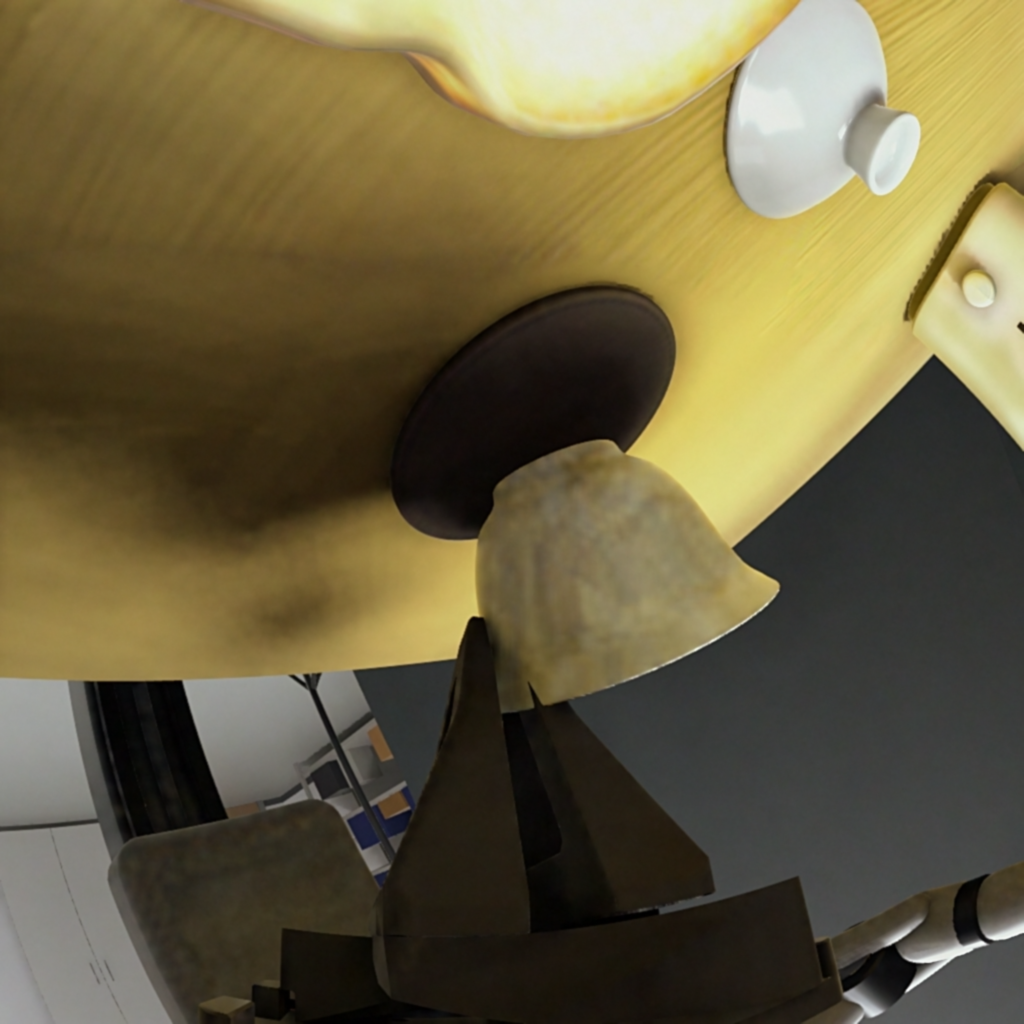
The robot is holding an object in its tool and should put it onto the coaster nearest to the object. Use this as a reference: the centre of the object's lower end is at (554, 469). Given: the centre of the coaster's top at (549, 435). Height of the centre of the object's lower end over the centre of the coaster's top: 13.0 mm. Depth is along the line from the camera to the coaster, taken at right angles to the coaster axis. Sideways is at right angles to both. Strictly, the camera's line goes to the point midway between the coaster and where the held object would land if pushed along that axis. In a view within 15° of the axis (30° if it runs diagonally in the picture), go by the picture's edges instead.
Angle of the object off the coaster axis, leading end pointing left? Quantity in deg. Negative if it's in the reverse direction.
-15
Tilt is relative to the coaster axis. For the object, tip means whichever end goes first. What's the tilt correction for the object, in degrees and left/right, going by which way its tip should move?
15° left
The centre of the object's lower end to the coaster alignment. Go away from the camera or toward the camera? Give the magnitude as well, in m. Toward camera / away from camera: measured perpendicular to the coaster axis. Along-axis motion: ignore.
away, 0.006 m
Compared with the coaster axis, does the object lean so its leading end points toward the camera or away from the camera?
toward
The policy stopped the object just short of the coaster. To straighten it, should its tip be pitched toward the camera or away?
Its tip should be pitched away from the camera.
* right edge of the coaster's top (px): (677, 338)
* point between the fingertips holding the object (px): (489, 630)
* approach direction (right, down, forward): [-0.50, -0.75, 0.44]
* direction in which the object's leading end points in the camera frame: [-0.36, -0.92, 0.17]
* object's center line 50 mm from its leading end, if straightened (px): (662, 616)
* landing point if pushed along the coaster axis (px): (529, 437)
